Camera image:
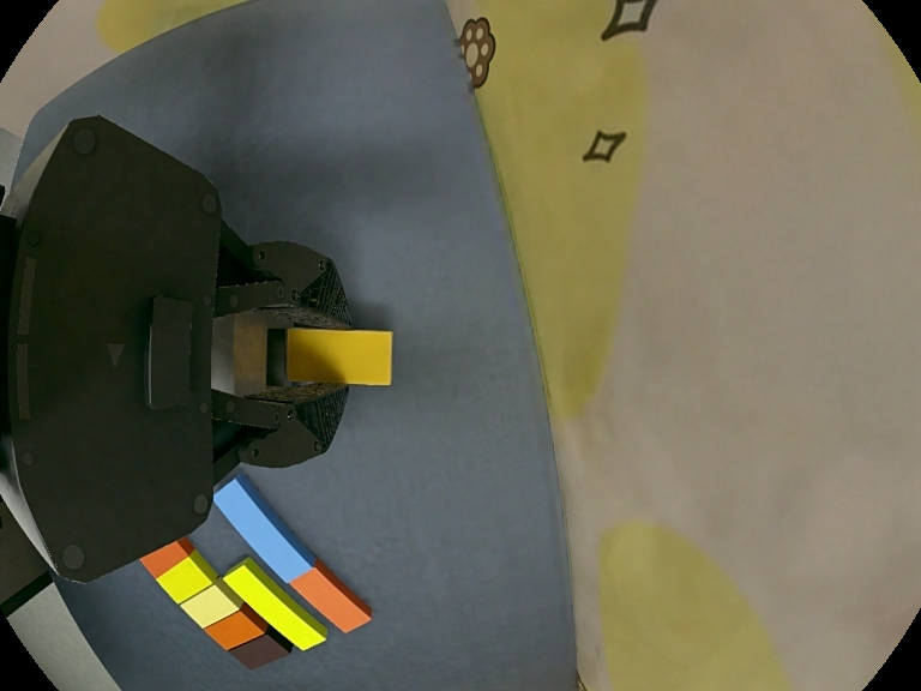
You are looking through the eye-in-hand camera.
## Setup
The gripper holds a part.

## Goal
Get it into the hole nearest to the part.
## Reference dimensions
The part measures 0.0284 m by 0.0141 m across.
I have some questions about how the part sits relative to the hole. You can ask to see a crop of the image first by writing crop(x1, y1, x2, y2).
crop(250, 260, 430, 440)
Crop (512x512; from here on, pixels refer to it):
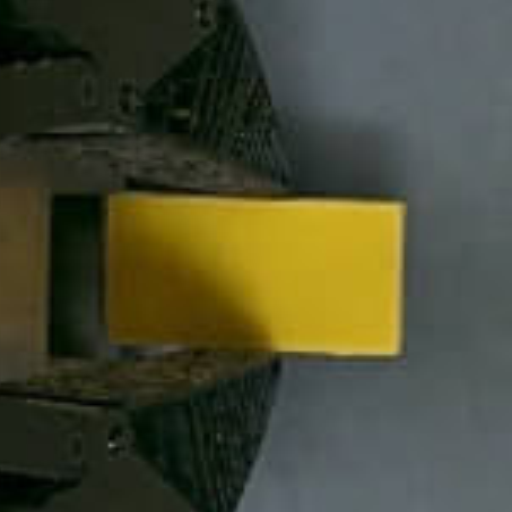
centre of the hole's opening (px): (74, 278)
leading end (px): (116, 265)
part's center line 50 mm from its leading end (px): (363, 275)
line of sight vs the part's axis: 72 degrees
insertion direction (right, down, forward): [-1.00, -0.04, 0.05]
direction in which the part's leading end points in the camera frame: [-0.99, -0.04, -0.14]
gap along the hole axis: 0.6 cm
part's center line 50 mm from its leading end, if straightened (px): (354, 277)
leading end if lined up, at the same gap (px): (101, 280)
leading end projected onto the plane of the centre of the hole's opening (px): (90, 264)
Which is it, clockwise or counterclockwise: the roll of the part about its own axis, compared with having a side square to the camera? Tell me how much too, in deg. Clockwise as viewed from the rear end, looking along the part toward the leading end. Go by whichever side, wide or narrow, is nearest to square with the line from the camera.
counterclockwise, 6 degrees
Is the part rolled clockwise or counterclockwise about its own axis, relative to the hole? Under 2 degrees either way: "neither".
counterclockwise
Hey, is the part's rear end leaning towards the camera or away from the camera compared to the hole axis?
away
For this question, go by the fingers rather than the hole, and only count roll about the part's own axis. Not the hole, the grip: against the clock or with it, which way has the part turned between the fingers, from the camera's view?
against
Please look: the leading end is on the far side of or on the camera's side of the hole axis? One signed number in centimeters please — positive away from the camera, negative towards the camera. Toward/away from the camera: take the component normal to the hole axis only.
0.6
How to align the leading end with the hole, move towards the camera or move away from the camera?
towards
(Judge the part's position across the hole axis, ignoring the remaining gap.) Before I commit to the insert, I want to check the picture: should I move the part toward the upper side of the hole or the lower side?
Move it toward the lower side in the picture.
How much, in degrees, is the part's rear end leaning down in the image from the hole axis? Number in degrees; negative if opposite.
-1
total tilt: 11 degrees
